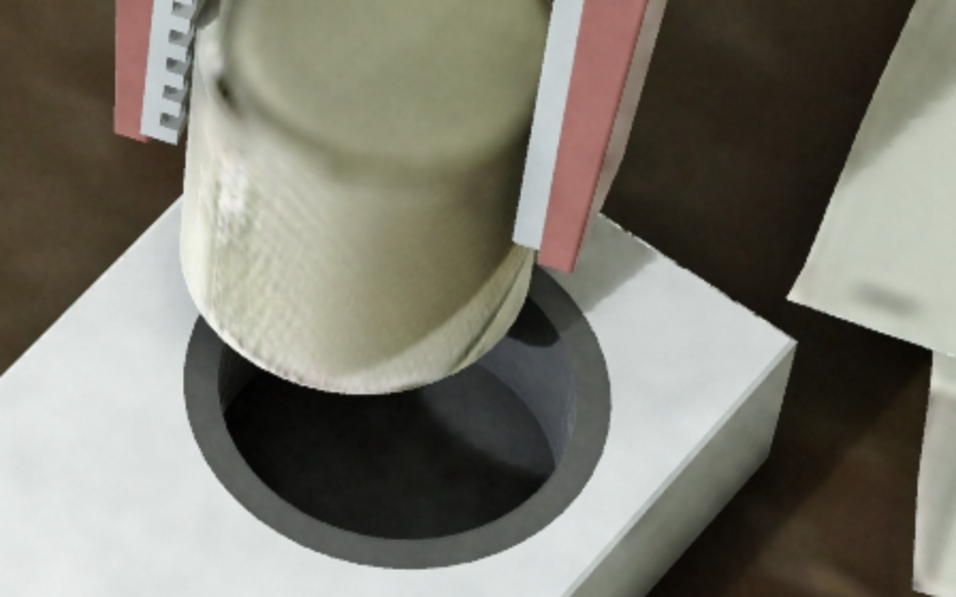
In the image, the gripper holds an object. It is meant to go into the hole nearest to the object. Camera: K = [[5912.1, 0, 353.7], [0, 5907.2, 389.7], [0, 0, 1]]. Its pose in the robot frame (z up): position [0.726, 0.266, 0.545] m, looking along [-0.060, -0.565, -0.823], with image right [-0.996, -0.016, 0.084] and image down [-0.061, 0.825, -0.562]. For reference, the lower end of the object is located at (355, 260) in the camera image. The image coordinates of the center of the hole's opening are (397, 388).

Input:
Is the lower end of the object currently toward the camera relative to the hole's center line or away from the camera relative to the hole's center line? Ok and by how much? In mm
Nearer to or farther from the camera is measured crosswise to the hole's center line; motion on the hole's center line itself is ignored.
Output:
11.8 mm away

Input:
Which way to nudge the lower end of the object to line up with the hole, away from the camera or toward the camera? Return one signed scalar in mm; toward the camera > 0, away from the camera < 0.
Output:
11.8

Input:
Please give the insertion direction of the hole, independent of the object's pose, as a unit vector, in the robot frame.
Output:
[0.00, 0.00, -1.00]

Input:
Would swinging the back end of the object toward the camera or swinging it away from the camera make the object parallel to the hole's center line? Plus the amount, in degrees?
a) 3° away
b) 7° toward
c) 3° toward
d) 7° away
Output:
c

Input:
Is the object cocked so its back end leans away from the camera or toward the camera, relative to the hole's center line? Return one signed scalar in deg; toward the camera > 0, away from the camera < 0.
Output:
-3

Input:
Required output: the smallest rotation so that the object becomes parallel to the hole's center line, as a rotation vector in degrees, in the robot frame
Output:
[-3, -1, 0]

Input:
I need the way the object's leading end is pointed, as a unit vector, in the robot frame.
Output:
[-0.01, 0.05, -1.00]
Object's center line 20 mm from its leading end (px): (368, 142)
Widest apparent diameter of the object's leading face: 351 px
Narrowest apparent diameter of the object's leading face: 273 px
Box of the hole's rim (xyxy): [218, 241, 576, 539]
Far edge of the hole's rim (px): (419, 244)
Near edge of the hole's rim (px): (375, 537)
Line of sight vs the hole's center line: 35°
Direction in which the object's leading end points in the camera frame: [-0.07, 0.60, 0.80]

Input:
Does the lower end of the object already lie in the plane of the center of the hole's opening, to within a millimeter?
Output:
No
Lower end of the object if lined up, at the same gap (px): (402, 358)
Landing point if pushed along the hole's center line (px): (350, 290)
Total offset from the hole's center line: 13.6 mm
